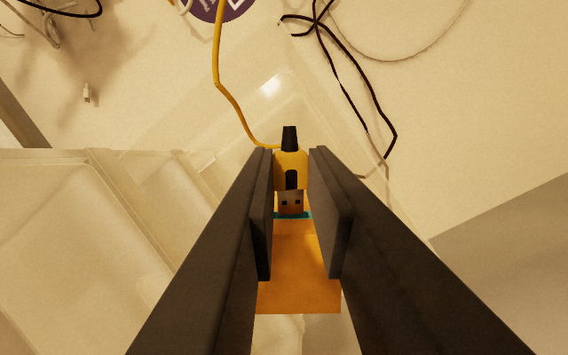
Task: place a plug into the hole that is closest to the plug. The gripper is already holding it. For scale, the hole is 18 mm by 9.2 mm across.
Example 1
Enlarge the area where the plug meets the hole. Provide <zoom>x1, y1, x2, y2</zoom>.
<zoom>210, 100, 360, 250</zoom>
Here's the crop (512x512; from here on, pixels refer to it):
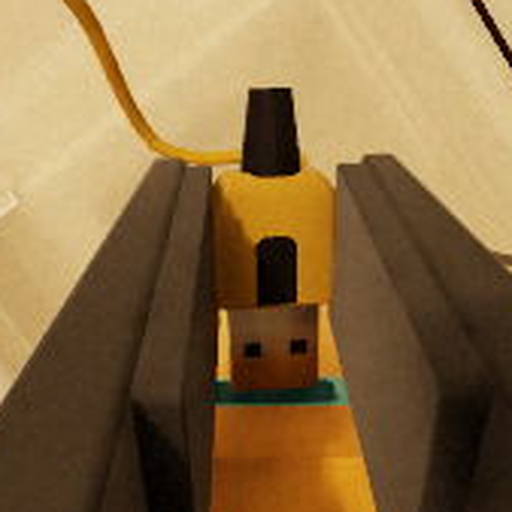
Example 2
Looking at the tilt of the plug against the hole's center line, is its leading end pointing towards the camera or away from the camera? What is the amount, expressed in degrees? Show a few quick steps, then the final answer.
If it were straight, the plug would be seen about 70° from end-on
It's seen about 60° from end-on
Its back end leans 70 - 60 = 10° towards the camera, so its leading end points away from the camera
=> away, 10°
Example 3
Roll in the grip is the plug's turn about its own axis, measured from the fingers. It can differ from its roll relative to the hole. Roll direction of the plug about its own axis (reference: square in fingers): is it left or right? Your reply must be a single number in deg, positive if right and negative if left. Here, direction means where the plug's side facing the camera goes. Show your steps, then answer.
Across its leading end, its midline runs from (230, 385) to (315, 378)
Square in the fingers, that would run from (230, 382) to (316, 380)
So it's rolled about 6° right
=> 6
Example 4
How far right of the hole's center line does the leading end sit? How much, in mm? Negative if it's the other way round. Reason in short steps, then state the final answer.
Leading end at (273, 381), hole at (273, 390)
Gap along the axis ≈ 2.6 mm
Pushed straight in, it lands at (273, 399)
Its miss has a component of 0.4 px left
Scale that way ≈ 7.02 px/mm
Offset = 0.4 / 7.02 = 0.1 mm
=> -0.1
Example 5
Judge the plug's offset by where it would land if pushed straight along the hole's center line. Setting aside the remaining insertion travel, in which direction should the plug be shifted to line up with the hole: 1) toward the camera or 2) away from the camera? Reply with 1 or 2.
2
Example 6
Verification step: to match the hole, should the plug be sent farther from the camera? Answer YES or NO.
YES
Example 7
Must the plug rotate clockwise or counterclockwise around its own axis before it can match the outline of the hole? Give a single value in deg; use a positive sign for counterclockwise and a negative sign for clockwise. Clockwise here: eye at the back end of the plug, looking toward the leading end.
-7
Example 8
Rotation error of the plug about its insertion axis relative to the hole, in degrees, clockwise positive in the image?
-7
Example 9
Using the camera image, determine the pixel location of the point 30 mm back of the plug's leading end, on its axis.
(270, 164)
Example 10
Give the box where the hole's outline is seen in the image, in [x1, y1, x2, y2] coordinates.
[209, 379, 340, 403]
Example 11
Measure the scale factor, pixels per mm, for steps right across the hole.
6.9
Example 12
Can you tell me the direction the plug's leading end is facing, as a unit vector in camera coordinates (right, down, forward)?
[0.02, 0.95, 0.31]
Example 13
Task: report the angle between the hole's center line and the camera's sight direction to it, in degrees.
69°
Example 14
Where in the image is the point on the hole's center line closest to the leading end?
(273, 373)
